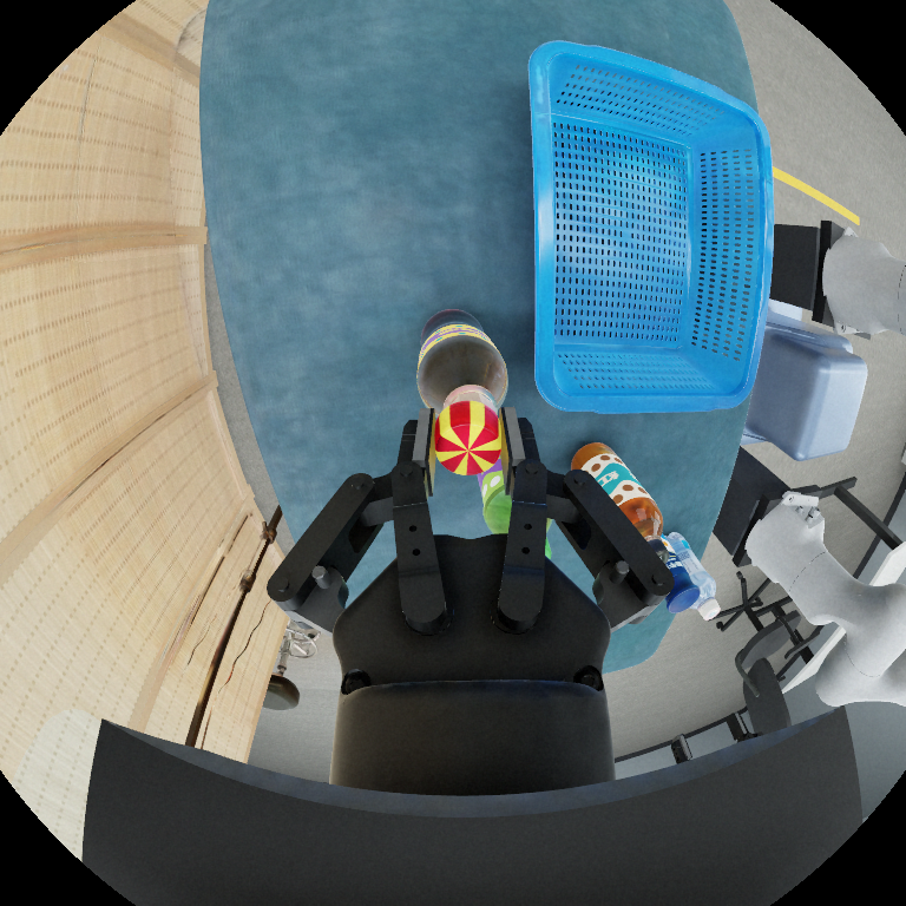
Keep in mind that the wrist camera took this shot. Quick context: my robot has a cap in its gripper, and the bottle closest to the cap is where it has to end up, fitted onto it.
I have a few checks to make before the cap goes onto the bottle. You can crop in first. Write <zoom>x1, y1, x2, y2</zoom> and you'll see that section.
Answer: <zoom>390, 350, 510, 470</zoom>
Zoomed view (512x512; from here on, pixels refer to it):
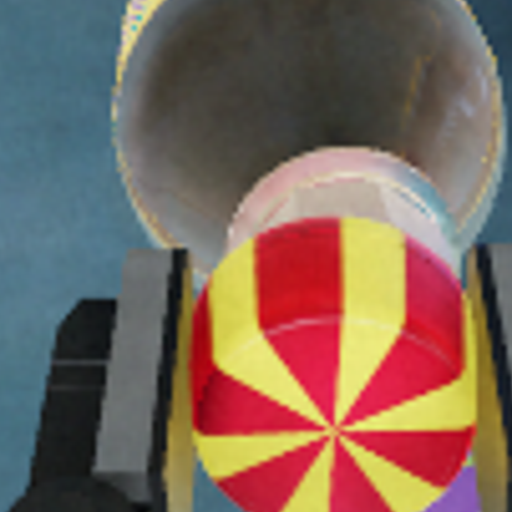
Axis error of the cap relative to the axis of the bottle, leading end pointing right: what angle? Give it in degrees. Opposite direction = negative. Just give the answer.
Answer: 5
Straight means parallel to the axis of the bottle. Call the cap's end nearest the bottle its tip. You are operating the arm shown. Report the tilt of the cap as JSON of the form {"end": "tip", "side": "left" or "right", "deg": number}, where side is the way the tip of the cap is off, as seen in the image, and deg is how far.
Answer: {"end": "tip", "side": "right", "deg": 5}
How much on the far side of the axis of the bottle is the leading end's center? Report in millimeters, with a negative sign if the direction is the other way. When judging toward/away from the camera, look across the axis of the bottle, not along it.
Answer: -3.0
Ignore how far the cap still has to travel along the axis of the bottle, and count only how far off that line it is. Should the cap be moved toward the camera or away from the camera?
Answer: away from the camera
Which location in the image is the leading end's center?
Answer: (332, 340)
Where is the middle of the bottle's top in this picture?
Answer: (358, 323)
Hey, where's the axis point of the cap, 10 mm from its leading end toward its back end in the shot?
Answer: (333, 389)
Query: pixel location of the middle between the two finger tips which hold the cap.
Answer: (332, 345)
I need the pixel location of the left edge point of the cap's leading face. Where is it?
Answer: (194, 364)
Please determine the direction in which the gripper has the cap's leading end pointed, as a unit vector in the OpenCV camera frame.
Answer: [0.02, -0.57, 0.82]
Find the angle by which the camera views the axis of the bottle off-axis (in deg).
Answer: 25
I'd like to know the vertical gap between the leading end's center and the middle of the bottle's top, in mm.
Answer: 9.3
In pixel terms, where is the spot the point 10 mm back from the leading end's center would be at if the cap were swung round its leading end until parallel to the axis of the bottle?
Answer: (340, 380)
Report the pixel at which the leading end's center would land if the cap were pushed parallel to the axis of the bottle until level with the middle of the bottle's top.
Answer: (325, 307)
